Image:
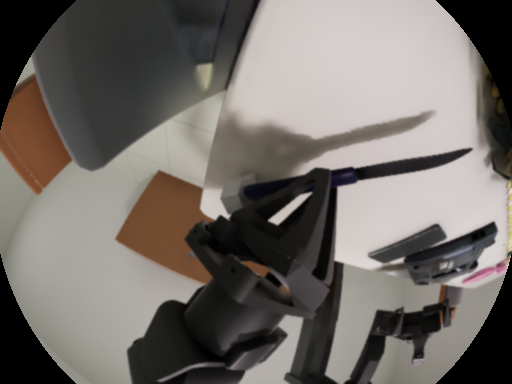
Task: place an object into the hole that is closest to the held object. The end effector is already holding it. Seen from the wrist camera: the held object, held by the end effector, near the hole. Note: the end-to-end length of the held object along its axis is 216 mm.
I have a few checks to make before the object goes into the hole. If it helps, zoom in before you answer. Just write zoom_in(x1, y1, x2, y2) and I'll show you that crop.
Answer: zoom_in(210, 130, 310, 230)
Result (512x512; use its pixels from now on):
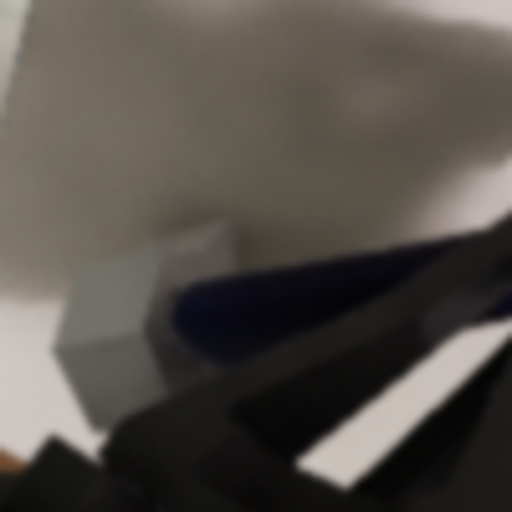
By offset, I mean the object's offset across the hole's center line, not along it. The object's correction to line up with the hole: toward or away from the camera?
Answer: Away
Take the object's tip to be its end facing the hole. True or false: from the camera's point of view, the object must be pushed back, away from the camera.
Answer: True
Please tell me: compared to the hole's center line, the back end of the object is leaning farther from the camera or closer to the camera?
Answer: closer
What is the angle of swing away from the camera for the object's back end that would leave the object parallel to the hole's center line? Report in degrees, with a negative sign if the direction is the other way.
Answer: 4.0
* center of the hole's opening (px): (204, 334)
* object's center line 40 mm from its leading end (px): (354, 303)
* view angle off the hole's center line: 54.7°
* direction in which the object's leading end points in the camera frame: [-0.78, 0.15, 0.60]
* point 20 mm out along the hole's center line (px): (284, 319)
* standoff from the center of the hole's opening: 1 mm
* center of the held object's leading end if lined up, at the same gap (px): (209, 333)
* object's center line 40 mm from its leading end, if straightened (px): (361, 301)
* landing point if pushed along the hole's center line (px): (183, 335)
